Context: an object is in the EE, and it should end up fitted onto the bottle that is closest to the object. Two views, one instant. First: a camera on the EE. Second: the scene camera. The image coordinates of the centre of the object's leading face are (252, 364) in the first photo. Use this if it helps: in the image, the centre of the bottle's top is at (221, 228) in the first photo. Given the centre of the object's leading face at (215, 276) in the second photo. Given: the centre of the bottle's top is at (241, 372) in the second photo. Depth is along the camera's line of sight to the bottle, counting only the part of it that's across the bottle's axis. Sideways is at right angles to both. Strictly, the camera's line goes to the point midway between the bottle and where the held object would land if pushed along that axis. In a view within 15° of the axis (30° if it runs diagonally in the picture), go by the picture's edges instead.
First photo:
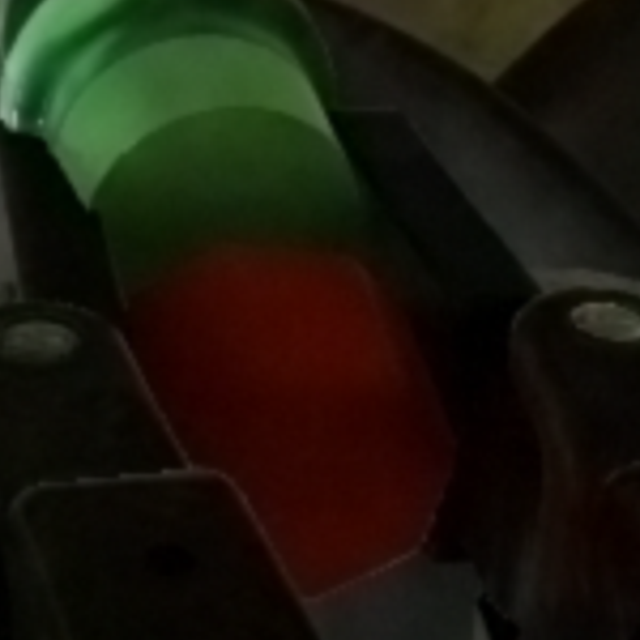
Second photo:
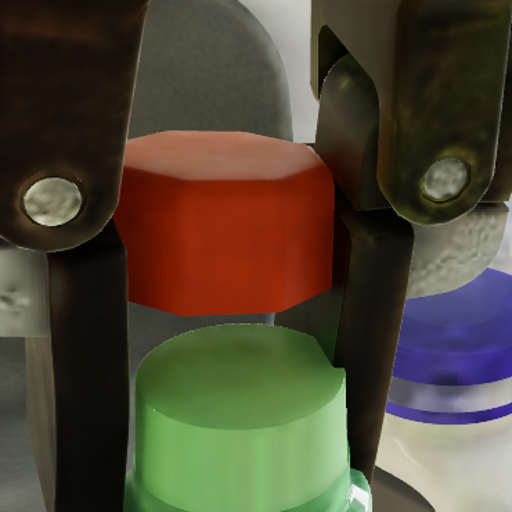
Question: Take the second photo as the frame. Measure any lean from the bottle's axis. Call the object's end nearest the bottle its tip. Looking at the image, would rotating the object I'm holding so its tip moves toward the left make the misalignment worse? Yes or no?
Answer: Yes

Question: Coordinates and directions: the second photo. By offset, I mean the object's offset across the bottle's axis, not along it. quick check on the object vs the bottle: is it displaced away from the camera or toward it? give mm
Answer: away from the camera, 6.6 mm

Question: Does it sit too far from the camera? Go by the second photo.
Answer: Yes.

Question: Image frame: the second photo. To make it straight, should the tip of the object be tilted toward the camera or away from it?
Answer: The tip should be tilted 8° away from the camera.
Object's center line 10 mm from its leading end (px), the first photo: (279, 463)
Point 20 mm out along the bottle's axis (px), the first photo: (295, 388)
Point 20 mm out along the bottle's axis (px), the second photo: (238, 199)
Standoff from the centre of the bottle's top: 8.1 mm
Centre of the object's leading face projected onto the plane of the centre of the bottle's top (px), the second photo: (217, 341)
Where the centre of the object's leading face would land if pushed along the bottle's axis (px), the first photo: (224, 302)

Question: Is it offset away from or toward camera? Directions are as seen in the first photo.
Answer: Away
